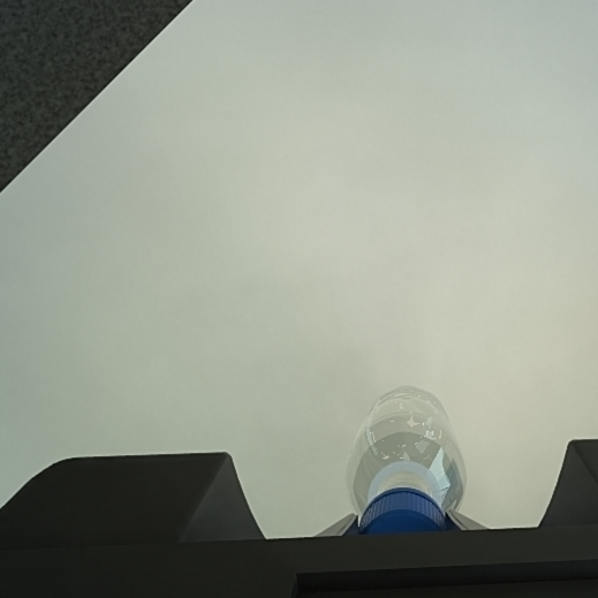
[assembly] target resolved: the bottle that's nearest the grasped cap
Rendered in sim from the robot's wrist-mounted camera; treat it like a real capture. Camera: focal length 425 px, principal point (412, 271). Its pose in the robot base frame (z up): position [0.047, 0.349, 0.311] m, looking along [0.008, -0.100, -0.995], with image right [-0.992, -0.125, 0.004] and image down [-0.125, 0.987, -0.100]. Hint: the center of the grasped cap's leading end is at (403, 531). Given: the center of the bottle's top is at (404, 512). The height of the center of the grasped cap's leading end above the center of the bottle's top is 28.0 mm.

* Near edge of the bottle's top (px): (405, 481)
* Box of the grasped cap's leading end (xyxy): [358, 486, 447, 577]
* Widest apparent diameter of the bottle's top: 62 px
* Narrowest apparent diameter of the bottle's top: 58 px
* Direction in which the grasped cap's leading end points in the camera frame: [-0.01, 0.03, 1.00]
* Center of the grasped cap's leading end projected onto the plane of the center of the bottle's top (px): (404, 496)
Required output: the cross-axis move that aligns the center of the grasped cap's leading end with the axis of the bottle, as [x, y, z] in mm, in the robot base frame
[-0.7, 6.2, 0.0]
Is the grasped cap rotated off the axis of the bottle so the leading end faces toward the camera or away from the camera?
Toward
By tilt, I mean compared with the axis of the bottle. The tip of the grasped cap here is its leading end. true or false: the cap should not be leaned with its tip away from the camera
false
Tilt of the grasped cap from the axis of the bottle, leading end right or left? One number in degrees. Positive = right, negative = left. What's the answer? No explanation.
0
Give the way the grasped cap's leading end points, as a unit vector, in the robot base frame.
[0.01, -0.07, -1.00]
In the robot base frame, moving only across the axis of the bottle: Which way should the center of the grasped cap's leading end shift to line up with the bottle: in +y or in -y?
+y
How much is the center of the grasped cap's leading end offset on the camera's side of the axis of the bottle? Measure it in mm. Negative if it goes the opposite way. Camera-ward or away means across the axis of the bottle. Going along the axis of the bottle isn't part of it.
6
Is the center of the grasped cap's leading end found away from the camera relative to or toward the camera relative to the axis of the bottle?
Toward
